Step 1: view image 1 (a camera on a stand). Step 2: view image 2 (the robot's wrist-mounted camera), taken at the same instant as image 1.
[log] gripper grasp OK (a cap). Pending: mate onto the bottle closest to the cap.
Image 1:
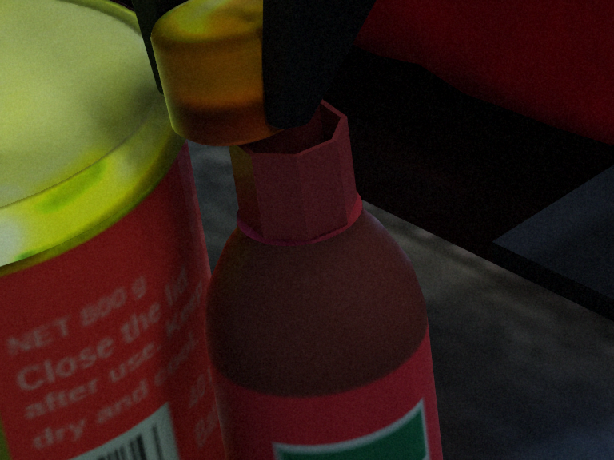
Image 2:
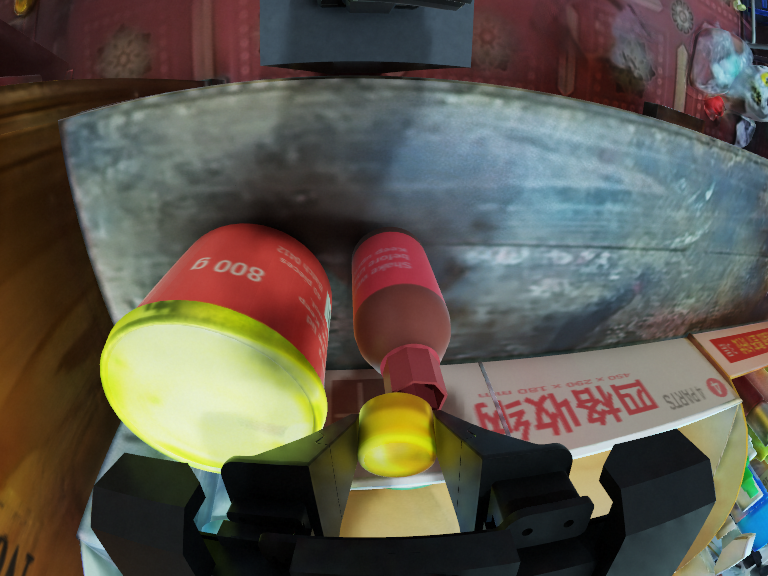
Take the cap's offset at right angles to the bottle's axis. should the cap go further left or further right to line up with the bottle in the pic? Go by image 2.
further right

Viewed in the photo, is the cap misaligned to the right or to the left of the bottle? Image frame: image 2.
Left

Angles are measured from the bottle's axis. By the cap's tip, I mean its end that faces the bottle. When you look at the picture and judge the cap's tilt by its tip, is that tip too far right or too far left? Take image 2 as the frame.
The tip is too far right.

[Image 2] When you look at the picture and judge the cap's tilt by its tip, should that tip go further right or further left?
The tip should go further left.

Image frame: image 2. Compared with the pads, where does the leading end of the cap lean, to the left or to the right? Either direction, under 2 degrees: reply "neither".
neither

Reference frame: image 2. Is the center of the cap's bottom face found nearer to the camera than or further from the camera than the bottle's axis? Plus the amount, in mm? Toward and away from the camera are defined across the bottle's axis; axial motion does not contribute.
further, 3.5 mm

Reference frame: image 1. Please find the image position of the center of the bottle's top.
(287, 127)

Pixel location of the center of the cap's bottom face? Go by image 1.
(242, 115)

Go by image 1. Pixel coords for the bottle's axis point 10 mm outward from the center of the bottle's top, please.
(282, 90)

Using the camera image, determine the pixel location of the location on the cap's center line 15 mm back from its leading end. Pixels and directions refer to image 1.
(229, 59)

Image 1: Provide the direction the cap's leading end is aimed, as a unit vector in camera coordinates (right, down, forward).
[0.19, 0.86, 0.48]

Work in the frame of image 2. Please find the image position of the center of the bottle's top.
(417, 401)

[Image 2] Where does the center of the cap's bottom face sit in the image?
(396, 413)

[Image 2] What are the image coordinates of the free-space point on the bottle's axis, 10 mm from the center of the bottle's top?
(420, 417)

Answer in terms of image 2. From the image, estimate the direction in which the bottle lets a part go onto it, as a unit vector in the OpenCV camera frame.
[-0.09, -0.53, 0.85]

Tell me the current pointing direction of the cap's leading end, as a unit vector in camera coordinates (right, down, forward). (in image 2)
[0.00, -0.54, 0.84]

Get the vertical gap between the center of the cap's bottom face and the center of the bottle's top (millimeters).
2.2 mm

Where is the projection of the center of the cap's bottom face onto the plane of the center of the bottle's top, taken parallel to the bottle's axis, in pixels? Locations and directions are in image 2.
(395, 409)

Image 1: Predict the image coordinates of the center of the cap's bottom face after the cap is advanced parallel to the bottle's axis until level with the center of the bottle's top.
(243, 123)
